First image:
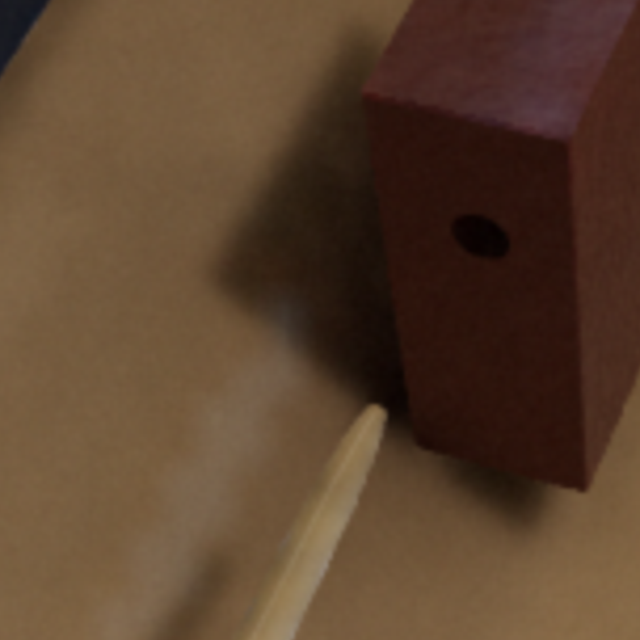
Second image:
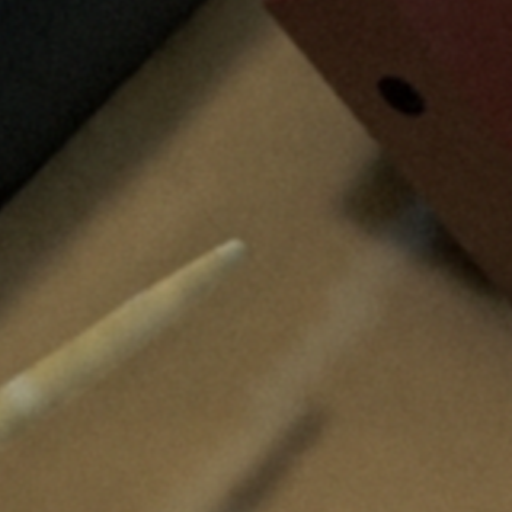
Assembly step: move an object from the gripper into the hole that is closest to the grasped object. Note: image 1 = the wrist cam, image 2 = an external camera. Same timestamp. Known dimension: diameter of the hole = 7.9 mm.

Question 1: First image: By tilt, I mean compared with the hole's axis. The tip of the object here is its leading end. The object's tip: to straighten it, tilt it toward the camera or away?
Toward, by 16°.

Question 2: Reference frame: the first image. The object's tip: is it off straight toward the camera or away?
Away, by 16°.

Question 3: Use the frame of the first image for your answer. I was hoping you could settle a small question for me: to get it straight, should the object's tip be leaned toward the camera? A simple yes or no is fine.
Yes

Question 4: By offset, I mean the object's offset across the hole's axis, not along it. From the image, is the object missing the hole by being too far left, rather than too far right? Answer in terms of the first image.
Yes

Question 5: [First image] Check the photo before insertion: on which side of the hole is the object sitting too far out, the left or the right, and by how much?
The left, 1.7 mm

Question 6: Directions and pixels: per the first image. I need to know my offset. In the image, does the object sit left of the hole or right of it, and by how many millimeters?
Left of it, 1.7 mm

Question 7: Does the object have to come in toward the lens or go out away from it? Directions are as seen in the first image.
out
